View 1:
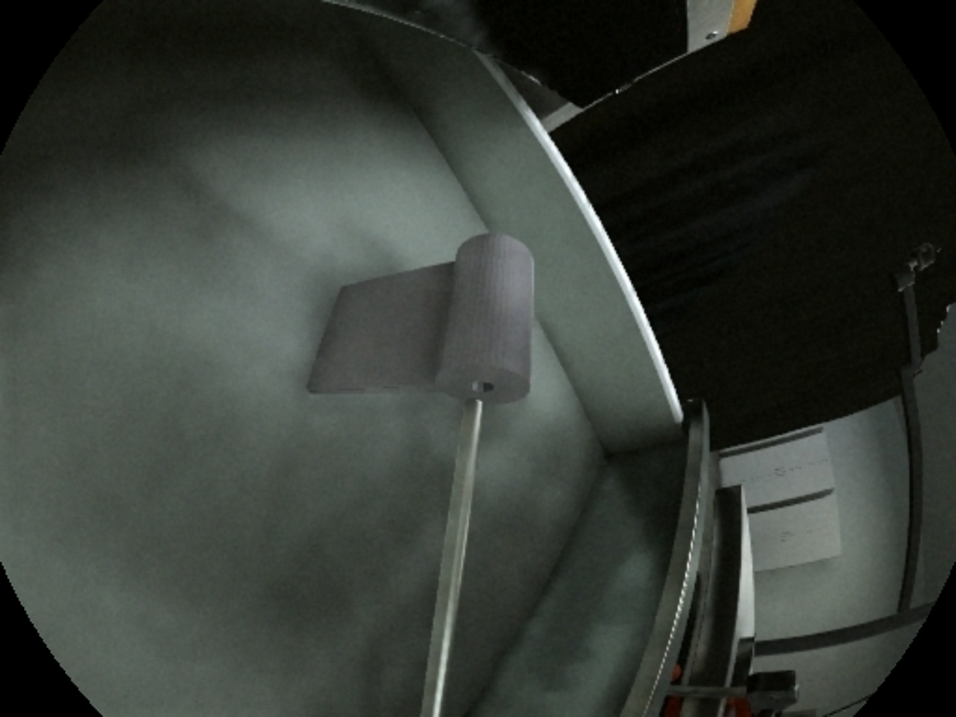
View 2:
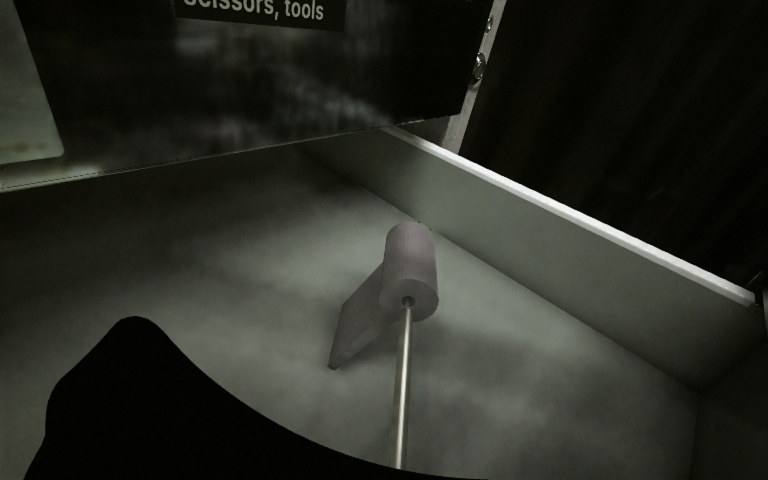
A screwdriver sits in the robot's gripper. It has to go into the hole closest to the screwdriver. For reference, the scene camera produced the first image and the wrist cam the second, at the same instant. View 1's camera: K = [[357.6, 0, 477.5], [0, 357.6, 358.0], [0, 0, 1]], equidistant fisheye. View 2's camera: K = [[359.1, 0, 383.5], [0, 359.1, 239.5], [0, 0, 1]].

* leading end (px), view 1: (475, 400)
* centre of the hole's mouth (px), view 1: (482, 386)
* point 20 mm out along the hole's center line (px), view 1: (473, 473)
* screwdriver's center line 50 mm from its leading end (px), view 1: (445, 623)
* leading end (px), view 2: (407, 311)
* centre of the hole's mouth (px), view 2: (408, 301)
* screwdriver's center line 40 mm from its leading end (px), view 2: (400, 416)
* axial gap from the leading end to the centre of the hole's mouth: 2.8 mm
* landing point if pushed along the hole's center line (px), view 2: (407, 305)
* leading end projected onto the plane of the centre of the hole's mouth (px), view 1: (476, 389)
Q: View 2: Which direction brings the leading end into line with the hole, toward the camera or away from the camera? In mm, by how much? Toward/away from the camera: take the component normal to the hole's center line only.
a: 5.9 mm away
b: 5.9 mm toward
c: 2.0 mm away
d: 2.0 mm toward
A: d
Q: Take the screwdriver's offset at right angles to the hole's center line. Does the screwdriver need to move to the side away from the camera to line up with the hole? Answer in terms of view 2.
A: No
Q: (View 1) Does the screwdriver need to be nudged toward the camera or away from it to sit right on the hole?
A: Toward it
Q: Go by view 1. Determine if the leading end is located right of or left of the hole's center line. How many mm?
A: left, 1.3 mm
